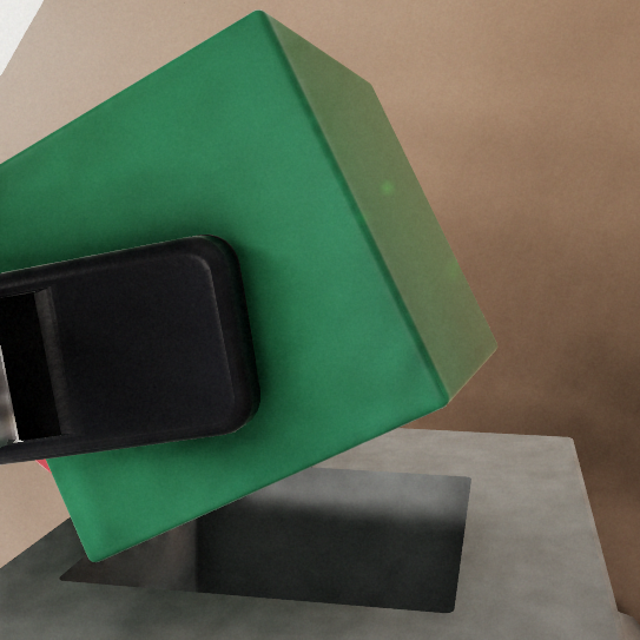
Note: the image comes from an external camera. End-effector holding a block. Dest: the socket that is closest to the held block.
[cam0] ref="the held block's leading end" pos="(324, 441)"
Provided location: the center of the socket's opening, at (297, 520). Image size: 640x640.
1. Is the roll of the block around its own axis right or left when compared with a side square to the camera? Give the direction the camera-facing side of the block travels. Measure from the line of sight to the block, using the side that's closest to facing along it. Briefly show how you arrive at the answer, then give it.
Across its leading end, its midline runs from (182, 506) to (481, 371)
Square to the camera, that would run from (162, 521) to (478, 366)
So it's rolled about 22° left
So: Left
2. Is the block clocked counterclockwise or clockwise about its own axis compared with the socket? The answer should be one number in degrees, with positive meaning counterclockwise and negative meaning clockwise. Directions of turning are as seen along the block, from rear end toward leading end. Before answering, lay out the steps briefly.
Across its leading end, its midline runs from (182, 506) to (481, 371)
Matched to the socket, that would run from (176, 510) to (482, 368)
So it's rolled about 5° clockwise
So: -5
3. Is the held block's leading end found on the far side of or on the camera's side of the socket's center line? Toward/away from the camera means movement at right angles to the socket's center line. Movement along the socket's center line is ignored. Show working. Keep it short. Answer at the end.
Leading end at (324, 441), socket at (297, 520)
Gap along the axis ≈ 15.0 mm
Pushed straight in, it lands at (324, 547)
Its miss has a component of 27.3 px towards the camera
Scale that way ≈ 2.69 px/mm
Offset = 27.3 / 2.69 = 10.1 mm
So: Camera's side
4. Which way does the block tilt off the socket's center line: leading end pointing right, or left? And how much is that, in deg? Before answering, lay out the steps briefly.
Leading end at (324, 441)
30 mm back along its center line: (234, 247)
If it were straight, that would be at (326, 224)
The difference has a component of 93.3 px left
At about 7.27 px/mm, that's 93.3 / 7.27 = 12.8 mm
Its rear end leans asin(12.8 / 30) = 25° that way, so its leading end points right
So: 25 degrees right
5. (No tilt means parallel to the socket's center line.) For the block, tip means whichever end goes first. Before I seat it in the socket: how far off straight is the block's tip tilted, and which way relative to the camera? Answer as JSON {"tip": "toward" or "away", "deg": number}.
{"tip": "toward", "deg": 12}
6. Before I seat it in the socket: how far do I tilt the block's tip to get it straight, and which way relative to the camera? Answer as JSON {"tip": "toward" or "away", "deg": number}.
{"tip": "away", "deg": 12}
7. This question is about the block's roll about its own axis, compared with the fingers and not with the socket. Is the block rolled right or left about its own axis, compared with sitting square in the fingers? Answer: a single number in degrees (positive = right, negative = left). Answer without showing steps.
0
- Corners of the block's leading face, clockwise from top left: (87, 567), (247, 464), (500, 348), (451, 405)
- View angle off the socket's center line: 69 degrees
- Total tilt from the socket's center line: 28 degrees
